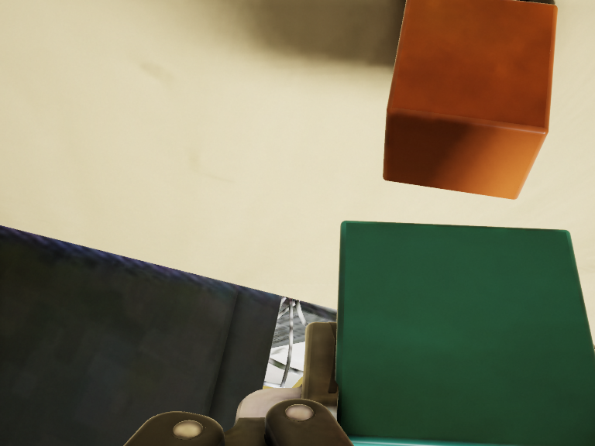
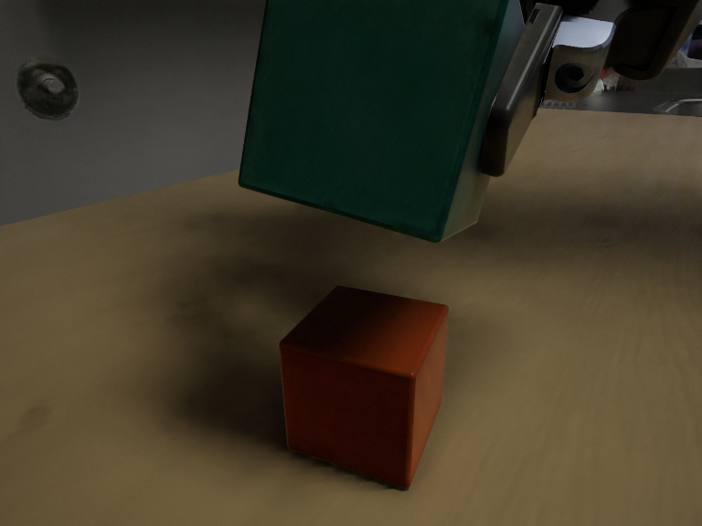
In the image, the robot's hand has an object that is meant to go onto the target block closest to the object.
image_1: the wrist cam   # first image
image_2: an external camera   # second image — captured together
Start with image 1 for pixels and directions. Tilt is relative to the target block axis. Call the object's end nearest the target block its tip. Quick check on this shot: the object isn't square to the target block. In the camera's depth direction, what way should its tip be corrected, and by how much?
Toward the camera, 13°

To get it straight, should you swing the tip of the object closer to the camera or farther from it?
closer

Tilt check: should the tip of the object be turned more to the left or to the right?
right

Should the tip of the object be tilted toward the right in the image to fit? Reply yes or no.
yes

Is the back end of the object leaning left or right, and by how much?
Right, 9°
